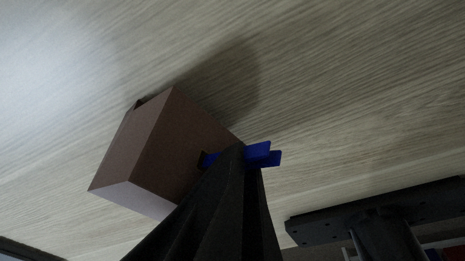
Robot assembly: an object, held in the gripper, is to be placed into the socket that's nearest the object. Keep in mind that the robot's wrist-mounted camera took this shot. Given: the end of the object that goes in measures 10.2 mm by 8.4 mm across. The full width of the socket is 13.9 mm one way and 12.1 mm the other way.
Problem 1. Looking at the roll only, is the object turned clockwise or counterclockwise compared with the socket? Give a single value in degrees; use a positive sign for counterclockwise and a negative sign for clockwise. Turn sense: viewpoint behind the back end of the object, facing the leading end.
0
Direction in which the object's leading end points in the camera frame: [-0.73, 0.21, 0.65]
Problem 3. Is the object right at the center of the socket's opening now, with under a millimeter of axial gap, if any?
No
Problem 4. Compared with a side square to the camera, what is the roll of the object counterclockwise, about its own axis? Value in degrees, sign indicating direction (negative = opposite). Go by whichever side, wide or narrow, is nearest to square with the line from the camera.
-35
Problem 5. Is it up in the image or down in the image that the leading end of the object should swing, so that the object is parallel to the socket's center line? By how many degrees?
Down, 2 degrees
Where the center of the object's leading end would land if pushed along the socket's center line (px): (205, 165)
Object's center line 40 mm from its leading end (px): (266, 154)
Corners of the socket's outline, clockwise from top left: (202, 149), (218, 160), (213, 178), (196, 167)
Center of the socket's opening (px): (207, 163)
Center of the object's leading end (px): (208, 164)
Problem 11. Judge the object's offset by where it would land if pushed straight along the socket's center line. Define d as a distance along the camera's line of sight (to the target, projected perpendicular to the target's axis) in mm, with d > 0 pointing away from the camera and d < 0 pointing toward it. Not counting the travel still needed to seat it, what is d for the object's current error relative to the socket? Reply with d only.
-2.0
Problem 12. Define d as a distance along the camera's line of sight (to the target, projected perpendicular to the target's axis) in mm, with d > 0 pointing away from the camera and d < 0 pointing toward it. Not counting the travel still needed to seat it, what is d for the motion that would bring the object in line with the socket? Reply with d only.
2.0
